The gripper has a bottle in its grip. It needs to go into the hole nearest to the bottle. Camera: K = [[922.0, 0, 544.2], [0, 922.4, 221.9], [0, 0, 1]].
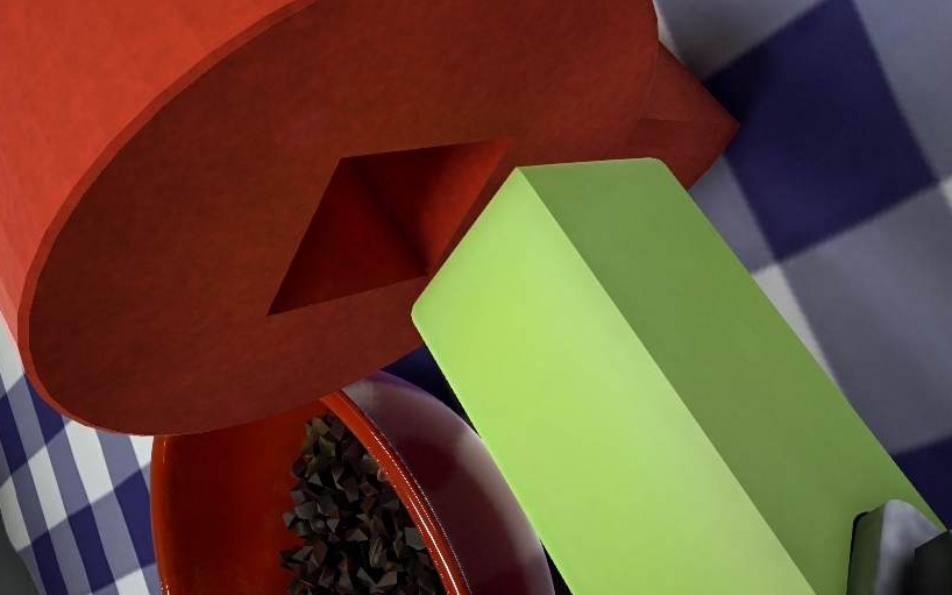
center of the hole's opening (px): (391, 225)
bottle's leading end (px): (530, 224)
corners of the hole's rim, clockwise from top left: (340, 158), (514, 135), (428, 274), (264, 317)
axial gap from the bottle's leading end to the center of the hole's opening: 11.9 mm
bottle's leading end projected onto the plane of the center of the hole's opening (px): (486, 168)
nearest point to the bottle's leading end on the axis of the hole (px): (433, 285)
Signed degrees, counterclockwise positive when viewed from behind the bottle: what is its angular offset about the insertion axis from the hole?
-2.5
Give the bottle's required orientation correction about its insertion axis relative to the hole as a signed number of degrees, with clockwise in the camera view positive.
-2.5°
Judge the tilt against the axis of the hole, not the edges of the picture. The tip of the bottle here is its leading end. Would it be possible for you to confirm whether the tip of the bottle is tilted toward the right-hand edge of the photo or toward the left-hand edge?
It is tilted toward the right-hand edge.
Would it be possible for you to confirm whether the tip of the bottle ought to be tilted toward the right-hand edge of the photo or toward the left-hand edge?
It ought to be tilted toward the left-hand edge.
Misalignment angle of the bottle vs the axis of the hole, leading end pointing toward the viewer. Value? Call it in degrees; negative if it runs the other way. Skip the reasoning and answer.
0.3
